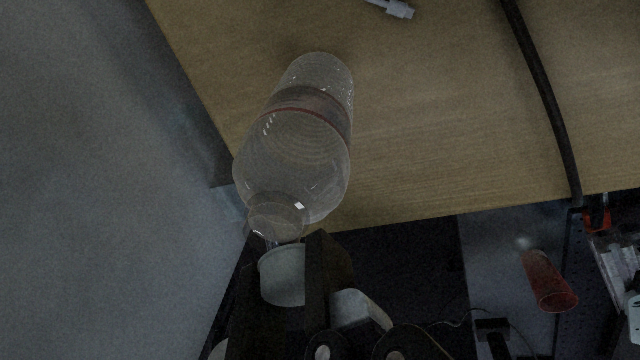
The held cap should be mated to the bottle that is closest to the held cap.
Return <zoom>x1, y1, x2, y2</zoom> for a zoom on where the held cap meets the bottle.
<zoom>220, 160, 390, 330</zoom>
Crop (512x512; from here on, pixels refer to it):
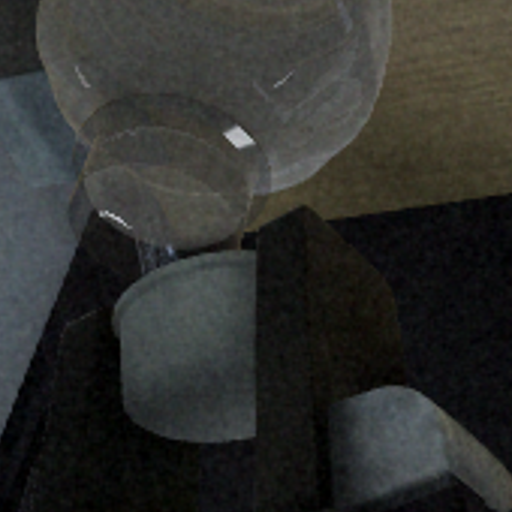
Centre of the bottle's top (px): (166, 191)
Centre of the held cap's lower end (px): (225, 309)
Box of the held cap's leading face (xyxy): [113, 249, 333, 360]
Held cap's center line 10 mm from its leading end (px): (231, 382)
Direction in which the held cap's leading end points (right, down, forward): [-0.14, -0.72, 0.68]
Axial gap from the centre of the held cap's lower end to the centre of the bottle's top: 20.0 mm
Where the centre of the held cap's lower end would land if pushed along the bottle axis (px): (248, 200)
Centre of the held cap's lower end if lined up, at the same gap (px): (132, 298)

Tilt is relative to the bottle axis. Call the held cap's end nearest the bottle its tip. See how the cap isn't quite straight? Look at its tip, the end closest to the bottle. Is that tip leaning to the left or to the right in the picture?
Left

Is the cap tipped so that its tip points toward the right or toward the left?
Its tip points toward the left.

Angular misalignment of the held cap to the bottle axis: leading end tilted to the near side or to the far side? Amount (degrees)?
6° to the near side

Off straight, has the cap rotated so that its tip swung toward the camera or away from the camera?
Toward the camera

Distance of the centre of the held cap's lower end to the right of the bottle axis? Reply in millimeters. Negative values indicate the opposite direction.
12.2
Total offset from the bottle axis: 12.4 mm
